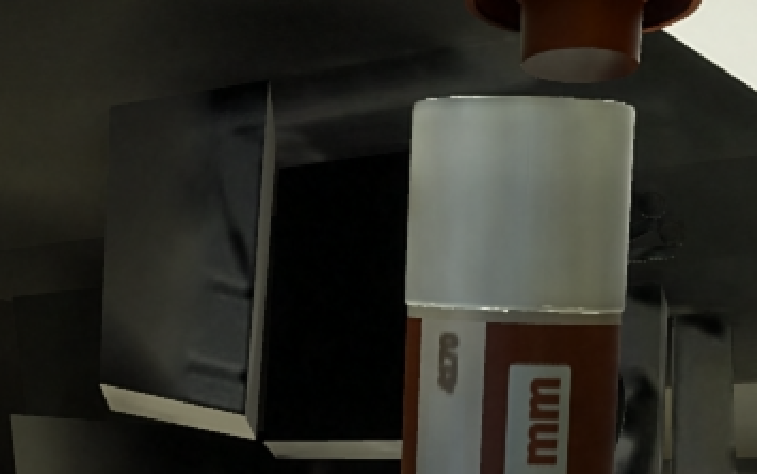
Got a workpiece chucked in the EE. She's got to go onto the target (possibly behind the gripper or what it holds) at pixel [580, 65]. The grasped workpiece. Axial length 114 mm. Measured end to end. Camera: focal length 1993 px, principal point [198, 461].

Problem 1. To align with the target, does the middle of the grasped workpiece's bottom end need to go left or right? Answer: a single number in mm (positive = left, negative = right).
-4
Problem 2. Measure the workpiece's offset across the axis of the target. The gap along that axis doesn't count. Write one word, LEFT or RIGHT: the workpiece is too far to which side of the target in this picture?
LEFT
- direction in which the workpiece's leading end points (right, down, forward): [0.03, -0.99, -0.11]
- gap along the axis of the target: 2 mm
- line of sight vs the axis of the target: 73°
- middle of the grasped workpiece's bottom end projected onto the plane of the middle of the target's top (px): [523, 79]
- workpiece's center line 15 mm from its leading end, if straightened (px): [516, 286]
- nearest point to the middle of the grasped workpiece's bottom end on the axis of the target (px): [579, 91]
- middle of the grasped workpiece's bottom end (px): [523, 104]
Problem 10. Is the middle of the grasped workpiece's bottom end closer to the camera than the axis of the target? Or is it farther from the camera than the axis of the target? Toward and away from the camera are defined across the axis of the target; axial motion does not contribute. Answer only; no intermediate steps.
farther
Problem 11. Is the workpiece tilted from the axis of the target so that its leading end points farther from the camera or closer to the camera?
closer
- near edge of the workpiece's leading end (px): [521, 95]
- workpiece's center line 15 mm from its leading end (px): [514, 289]
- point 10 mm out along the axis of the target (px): [576, 189]
